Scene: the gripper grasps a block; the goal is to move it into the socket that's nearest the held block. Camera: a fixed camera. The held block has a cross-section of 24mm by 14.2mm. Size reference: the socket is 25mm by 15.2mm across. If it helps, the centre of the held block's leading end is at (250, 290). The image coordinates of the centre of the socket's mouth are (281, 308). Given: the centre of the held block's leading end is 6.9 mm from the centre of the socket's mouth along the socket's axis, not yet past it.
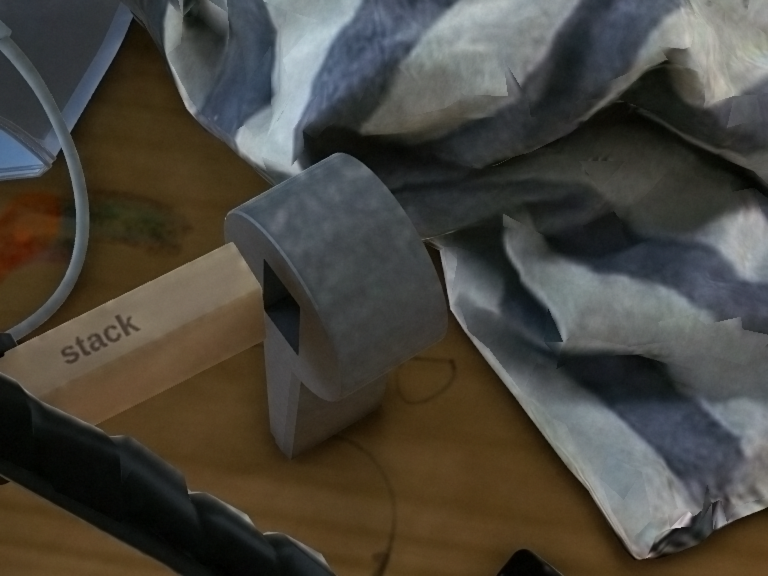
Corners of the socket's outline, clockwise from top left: (263, 257), (300, 306), (298, 356), (263, 309)
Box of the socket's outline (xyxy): [263, 257, 300, 356]
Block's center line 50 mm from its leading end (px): (50, 389)
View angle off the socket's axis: 75°
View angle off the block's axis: 79°
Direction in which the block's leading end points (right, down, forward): [0.87, -0.44, 0.24]
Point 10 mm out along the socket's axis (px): (244, 328)
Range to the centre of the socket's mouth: 49.9 cm
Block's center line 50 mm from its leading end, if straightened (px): (57, 399)
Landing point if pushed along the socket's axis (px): (276, 275)
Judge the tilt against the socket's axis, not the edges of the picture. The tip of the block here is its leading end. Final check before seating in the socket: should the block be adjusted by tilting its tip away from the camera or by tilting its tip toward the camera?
It should be adjusted by tilting its tip 4° away from the camera.
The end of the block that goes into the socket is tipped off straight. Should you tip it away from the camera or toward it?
away
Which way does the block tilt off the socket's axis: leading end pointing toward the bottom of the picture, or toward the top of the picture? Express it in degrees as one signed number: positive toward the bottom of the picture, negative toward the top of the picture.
3
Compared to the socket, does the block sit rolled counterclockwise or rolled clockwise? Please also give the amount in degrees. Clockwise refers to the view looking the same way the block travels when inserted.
Counterclockwise, 2°
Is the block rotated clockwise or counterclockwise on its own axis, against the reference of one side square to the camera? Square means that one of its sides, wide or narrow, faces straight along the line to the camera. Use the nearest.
Counterclockwise
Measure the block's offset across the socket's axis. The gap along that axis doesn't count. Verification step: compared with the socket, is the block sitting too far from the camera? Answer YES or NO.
NO
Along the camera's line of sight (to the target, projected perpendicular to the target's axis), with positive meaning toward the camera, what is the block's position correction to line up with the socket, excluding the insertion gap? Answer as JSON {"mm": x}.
{"mm": -10.0}
